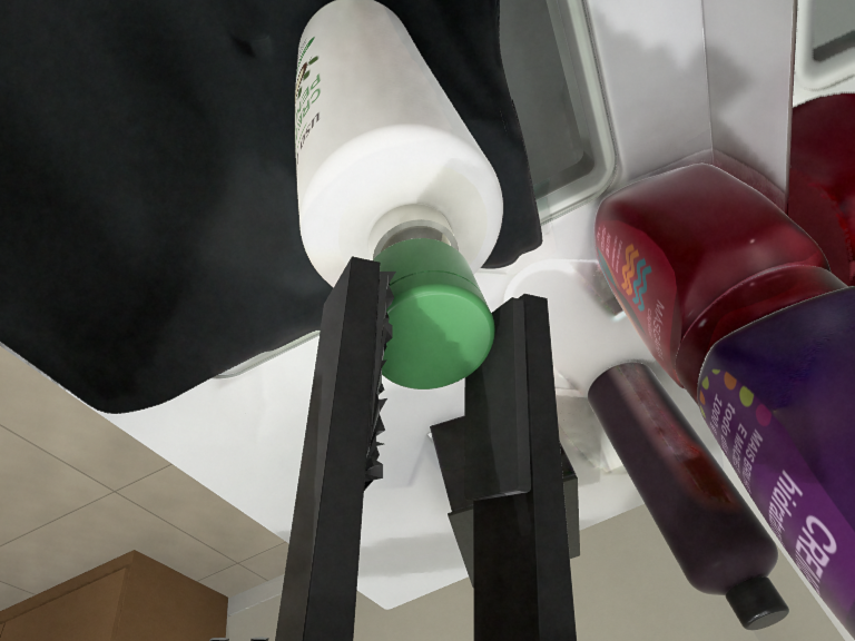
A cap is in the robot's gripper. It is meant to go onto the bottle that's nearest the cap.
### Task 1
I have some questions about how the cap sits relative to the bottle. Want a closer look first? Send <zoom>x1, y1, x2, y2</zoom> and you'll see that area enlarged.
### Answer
<zoom>280, 160, 520, 400</zoom>
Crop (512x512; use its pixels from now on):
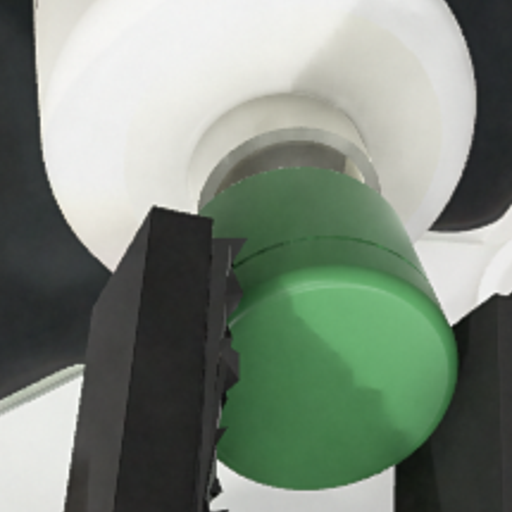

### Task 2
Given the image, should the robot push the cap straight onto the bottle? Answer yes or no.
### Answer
No. Swing the cap's tail end 5 deg further from the camera, pivoting on its leading end. Shift the cap 2.5 mm to the right. Then guide it straight on.
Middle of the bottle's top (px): (290, 209)
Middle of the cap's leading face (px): (291, 275)
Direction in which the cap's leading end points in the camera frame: [-0.17, -0.57, 0.80]
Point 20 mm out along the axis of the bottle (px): (318, 294)
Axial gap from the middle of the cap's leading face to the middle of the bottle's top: 14.2 mm
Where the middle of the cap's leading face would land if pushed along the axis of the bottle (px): (273, 215)
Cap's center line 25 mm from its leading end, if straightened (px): (331, 402)
